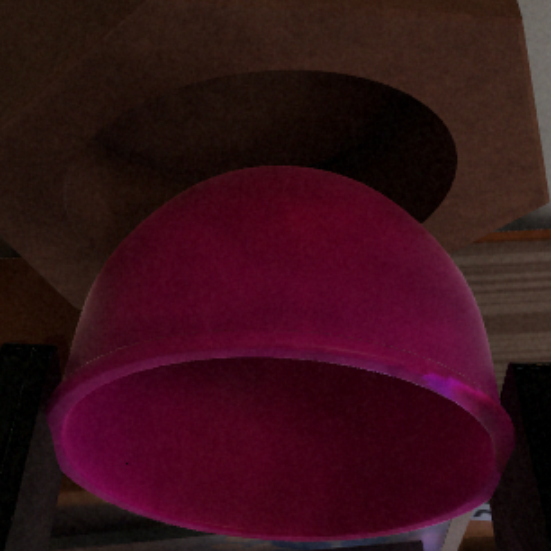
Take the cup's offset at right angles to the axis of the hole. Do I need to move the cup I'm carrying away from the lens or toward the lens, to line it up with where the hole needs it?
I need to move it toward the lens.

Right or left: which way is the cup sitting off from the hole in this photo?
right

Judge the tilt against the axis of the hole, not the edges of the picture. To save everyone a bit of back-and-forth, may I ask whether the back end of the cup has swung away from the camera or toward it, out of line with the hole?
Toward

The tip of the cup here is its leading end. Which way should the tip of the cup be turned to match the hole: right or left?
Left

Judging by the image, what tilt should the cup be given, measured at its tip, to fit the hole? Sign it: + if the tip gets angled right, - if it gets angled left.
-8°
